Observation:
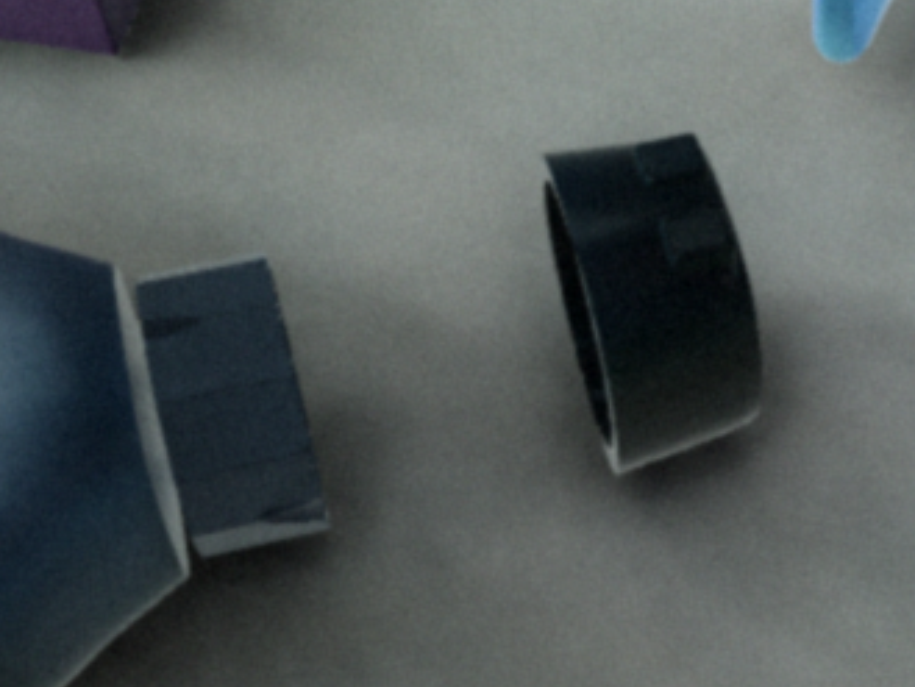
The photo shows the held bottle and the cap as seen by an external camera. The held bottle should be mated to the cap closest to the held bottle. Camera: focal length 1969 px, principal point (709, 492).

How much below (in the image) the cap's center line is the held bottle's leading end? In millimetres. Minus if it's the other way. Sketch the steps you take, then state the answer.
Leading end at (299, 389), cap at (578, 314)
Gap along the axis ≈ 35.8 mm
Pushed straight in, it lands at (579, 324)
Its miss has a component of 9.5 px down in the image
Scale that way ≈ 7.96 px/mm
Offset = 9.5 / 7.96 = 1.2 mm
=> +1.2
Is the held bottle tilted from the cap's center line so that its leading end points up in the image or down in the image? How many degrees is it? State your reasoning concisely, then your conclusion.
Leading end at (299, 389)
30 mm back along its center line: (53, 439)
If it were straight, that would be at (57, 446)
The difference has a component of 7.7 px up in the image
At about 8.24 px/mm, that's 7.7 / 8.24 = 0.9 mm
Its rear end leans asin(0.9 / 30) = 2° that way, so its leading end points down in the image
=> down, 2°
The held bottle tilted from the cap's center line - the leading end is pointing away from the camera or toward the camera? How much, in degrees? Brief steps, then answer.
Leading end at (299, 389)
30 mm back along its center line: (53, 439)
If it were straight, that would be at (57, 446)
The difference has a component of 2.1 px toward the camera
At about 1.53 px/mm, that's 2.1 / 1.53 = 1.4 mm
Its rear end leans asin(1.4 / 30) = 3° that way, so its leading end points away from the camera
=> away, 3°
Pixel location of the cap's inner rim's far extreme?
(567, 317)
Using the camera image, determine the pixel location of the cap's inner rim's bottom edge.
(610, 448)
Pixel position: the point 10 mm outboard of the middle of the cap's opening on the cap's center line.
(500, 332)
